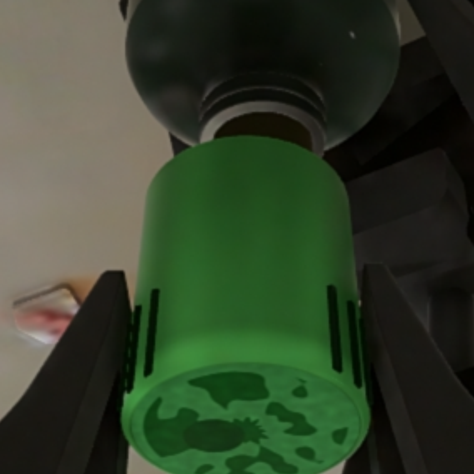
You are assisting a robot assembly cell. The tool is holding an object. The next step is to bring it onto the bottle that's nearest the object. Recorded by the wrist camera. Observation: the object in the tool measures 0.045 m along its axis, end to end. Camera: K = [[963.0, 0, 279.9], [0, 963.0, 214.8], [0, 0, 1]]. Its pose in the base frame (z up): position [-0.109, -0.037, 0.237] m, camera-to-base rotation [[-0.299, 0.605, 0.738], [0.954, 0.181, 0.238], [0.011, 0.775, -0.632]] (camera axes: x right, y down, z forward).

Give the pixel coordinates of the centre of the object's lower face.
(247, 211)
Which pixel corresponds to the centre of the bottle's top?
(262, 149)
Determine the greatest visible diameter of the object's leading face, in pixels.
204
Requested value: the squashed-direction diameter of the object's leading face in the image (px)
142
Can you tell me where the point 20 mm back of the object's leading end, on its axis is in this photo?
(246, 297)
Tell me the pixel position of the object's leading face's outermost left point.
(144, 210)
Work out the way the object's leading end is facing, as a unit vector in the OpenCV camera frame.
[-0.02, -0.72, 0.70]
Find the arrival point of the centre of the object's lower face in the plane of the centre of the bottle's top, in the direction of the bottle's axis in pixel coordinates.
(248, 118)
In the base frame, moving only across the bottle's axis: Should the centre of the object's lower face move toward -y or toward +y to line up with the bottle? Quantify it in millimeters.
5 mm +y
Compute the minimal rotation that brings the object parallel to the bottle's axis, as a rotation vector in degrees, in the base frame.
[-1, 5, 0]
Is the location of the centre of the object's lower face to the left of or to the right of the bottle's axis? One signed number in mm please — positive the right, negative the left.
-3
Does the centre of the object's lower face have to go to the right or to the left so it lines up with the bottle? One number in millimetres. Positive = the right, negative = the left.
3
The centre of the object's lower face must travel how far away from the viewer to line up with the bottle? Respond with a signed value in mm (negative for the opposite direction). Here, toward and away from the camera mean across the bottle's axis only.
9
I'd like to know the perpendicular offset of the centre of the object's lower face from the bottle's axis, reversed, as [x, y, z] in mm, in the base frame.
[7.7, 5.2, 0.0]
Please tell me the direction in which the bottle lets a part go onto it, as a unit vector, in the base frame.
[0.00, 0.00, -1.00]
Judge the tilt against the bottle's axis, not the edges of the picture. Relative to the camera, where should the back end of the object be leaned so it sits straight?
Away from the camera
